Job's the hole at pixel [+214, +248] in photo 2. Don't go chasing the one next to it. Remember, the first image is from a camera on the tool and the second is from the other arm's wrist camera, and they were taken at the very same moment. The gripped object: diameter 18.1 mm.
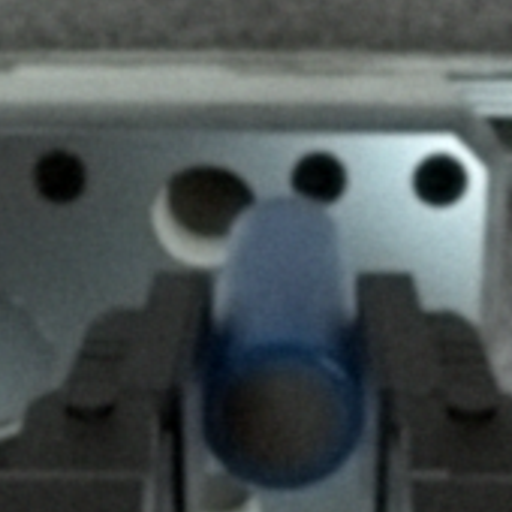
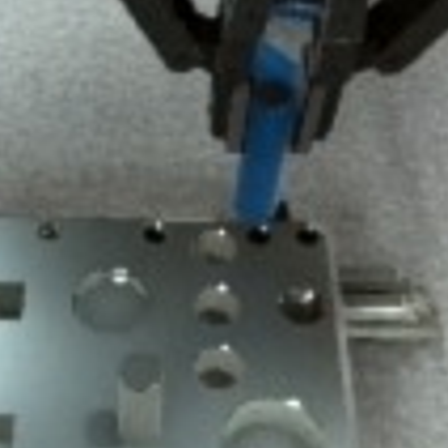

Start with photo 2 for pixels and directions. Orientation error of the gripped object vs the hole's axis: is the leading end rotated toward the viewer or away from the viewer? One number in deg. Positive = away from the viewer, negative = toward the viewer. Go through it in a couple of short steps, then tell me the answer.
Leading end at [253, 206]
50 mm back along its center line: [268, 120]
If it were straight, that would be at [268, 121]
The difference has a component of 1.3 px away from the viewer
At about 1.94 px/mm, that's 1.3 / 1.94 = 0.7 mm
Its tail end leans asin(0.7 / 50) = 1° that way, so its leading end points toward the viewer
=> -1

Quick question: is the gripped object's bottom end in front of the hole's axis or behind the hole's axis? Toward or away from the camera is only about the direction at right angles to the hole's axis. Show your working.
Photo 2: leading end at [253, 206], hole at [214, 248]
Photo 1: leading end at [286, 250], hole at [206, 217]
Let g be the gap along the axis, d the offset away from photo 2's camera, and s the offset to the right in photo 2
s ≈ 13.5 mm
In photo 2 it looks 19.3 mm out along the axis: 0.61 g + 0.8 d - 0.02 s = 19.3
In photo 1 it looks 2.2 mm out along the axis: 0.29 g - 0.96 d - 0.05 s = 2.2
Solving: g = 25.8 mm, d = 4.8 mm
=> behind

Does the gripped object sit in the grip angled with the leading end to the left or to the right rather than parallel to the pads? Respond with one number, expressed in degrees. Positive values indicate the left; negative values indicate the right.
0

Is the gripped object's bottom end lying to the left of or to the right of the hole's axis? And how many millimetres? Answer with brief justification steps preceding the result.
Leading end at [253, 206], hole at [214, 248]
Gap along the axis ≈ 26.0 mm
Pushed straight in, it lands at [246, 244]
Its miss has a component of 31.3 px to the right
Scale that way ≈ 2.32 px/mm
Offset = 31.3 / 2.32 = 13.5 mm
=> 13.5 mm right

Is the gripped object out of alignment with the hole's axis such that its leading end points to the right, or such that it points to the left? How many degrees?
0 degrees
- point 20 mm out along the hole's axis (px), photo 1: [198, 252]
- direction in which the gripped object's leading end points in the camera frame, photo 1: [0.04, -0.24, 0.97]
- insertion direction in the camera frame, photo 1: [0.03, -0.26, 0.97]
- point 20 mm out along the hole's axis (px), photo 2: [218, 219]
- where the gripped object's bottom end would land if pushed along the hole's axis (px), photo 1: [287, 204]

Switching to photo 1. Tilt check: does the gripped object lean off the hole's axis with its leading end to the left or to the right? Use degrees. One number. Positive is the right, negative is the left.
0
